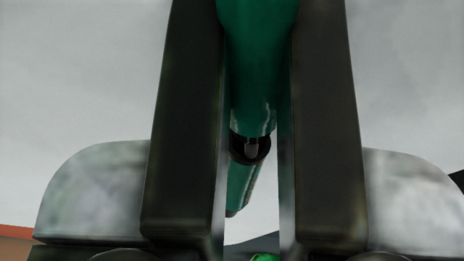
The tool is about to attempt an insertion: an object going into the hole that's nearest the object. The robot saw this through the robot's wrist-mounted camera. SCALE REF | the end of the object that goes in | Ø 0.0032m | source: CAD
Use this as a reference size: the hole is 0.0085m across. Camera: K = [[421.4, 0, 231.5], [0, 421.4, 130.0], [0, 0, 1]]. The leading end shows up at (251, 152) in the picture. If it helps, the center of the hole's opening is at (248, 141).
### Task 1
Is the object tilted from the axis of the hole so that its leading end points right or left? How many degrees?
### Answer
right, 5 degrees

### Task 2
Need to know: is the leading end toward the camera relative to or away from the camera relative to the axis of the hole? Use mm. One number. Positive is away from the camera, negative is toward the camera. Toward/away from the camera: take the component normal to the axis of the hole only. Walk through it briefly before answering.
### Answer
Leading end at (251, 152), hole at (248, 141)
Gap along the axis ≈ 0.8 mm
Pushed straight in, it lands at (250, 153)
Its miss has a component of 11.3 px toward the camera
Scale that way ≈ 3.67 px/mm
Offset = 11.3 / 3.67 = 3.1 mm
Answer: -3.1

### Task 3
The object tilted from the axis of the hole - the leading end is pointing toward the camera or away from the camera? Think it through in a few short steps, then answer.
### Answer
If it were straight, the object would be seen about 26° from end-on
It's seen about 20° from end-on
Its back end leans 26 - 20 = 6° toward the camera, so its leading end points away from the camera
Answer: away
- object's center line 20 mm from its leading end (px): (252, 116)
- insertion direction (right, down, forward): [-0.10, 0.47, 0.88]
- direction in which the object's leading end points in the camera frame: [0.03, 0.39, 0.92]
